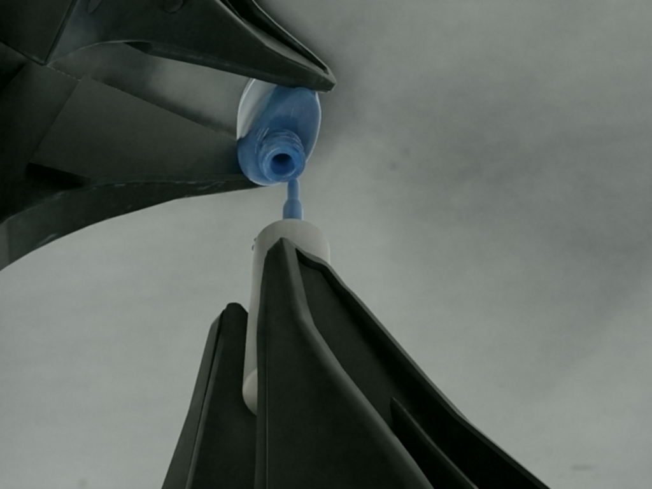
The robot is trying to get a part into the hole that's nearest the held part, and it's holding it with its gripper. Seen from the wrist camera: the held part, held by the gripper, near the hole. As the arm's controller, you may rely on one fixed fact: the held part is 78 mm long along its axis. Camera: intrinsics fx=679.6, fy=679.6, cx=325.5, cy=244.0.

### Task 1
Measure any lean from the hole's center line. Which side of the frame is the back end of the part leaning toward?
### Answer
Left

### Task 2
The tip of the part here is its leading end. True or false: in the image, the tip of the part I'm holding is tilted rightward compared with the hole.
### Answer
True

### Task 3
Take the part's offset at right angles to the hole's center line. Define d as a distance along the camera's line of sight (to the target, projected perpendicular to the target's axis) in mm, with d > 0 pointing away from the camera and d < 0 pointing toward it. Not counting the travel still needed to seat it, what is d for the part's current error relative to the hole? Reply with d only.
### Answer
2.0

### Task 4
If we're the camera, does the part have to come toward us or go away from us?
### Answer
toward us

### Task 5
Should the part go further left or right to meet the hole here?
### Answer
left
